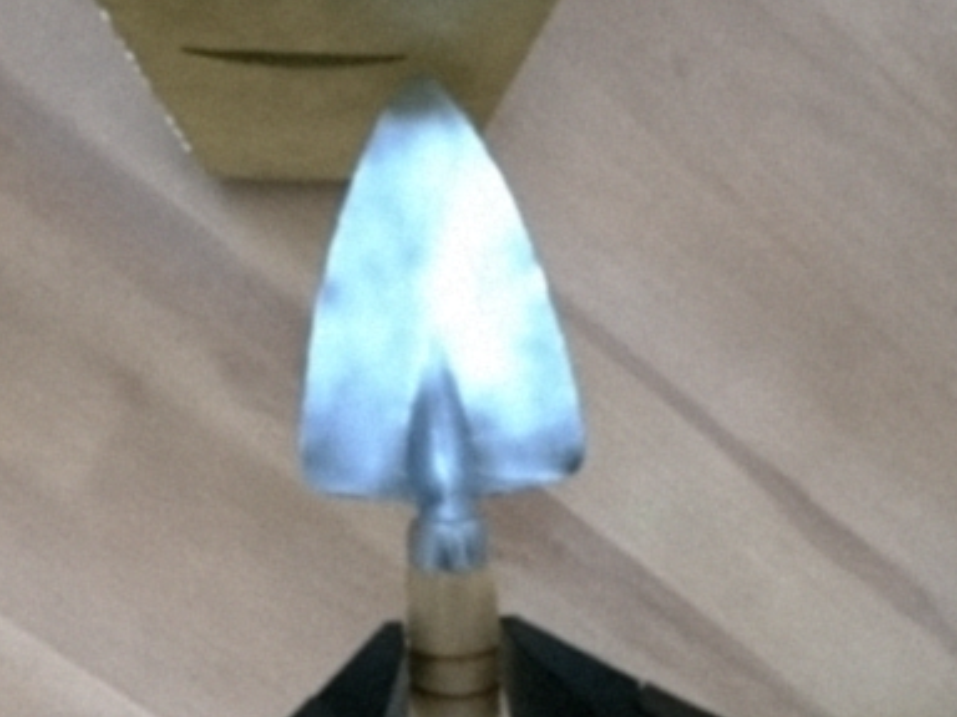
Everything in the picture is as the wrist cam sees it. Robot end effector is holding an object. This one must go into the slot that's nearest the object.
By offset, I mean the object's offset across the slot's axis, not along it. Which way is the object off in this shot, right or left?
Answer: It's off to the right.

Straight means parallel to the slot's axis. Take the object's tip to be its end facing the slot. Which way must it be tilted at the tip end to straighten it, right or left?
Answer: right

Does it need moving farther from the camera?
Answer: Yes.

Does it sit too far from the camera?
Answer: No.

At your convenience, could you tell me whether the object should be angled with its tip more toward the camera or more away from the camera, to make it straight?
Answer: Toward

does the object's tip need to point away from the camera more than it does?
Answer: no
